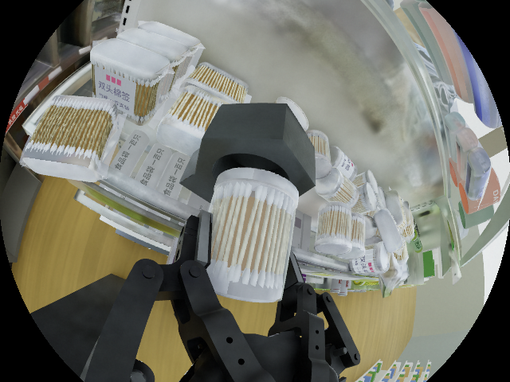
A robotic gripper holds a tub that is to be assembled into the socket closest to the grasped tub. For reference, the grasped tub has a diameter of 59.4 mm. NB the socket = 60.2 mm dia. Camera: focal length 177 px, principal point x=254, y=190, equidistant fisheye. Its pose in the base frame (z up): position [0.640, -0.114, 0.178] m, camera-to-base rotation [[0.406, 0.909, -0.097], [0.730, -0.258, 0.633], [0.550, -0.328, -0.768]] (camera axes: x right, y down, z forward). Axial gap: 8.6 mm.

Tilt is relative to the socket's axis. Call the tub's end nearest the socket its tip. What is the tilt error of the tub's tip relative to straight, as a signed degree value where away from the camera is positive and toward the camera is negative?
-5°
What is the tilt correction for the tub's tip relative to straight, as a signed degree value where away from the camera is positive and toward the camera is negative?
+5°
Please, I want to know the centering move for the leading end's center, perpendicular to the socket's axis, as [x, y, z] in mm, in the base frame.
[-3.1, -3.4, -5.6]
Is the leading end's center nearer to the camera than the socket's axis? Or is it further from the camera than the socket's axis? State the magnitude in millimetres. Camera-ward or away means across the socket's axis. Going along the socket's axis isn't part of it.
2.9 mm nearer
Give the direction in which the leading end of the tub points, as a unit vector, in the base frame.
[-0.77, 0.64, 0.07]
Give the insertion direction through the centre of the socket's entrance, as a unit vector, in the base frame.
[-0.75, 0.67, 0.00]
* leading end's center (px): x=257, y=190
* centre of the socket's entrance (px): x=250, y=180
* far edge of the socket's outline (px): x=246, y=198
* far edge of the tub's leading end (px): x=253, y=204
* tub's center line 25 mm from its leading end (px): x=250, y=223
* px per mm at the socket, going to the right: 1.3
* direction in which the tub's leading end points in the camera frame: [0.19, -0.88, 0.42]
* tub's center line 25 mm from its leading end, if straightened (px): x=250, y=222
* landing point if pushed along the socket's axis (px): x=259, y=180
